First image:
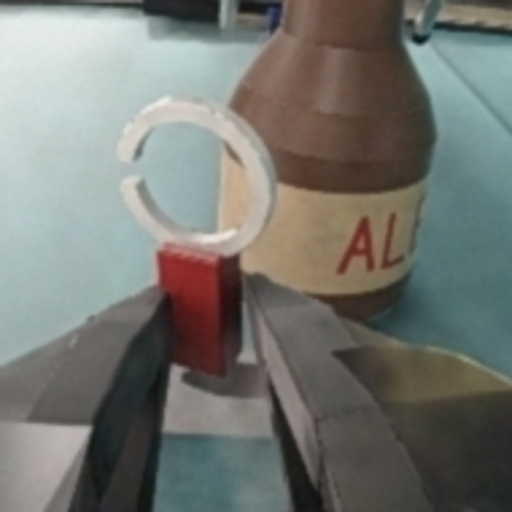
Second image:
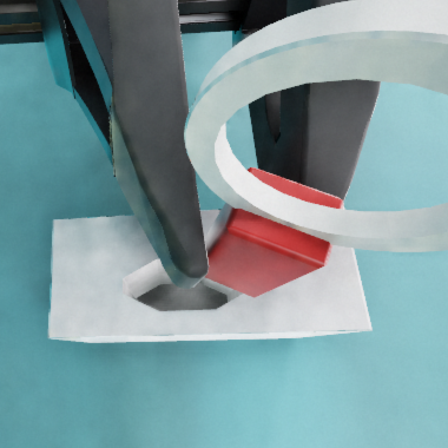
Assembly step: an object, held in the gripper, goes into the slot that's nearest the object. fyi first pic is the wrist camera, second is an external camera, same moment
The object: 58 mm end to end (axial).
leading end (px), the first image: [204, 358]
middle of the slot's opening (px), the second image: [185, 283]
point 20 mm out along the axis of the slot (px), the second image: [189, 263]
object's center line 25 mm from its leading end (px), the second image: [277, 221]
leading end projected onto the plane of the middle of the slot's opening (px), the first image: [203, 385]
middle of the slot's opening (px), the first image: [247, 379]
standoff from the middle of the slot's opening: 8 mm
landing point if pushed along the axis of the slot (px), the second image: [227, 270]
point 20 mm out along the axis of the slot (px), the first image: [254, 306]
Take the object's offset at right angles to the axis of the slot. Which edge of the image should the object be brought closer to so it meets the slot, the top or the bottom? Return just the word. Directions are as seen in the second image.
bottom
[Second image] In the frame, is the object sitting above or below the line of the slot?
Above
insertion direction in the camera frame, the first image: [-0.07, 0.90, 0.43]
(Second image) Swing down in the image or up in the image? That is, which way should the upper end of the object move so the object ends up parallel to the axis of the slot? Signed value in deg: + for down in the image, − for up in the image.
0.1
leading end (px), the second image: [232, 262]
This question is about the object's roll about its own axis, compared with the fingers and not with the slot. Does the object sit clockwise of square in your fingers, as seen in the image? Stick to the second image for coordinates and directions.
Yes
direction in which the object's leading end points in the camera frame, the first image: [0.02, 0.90, 0.44]
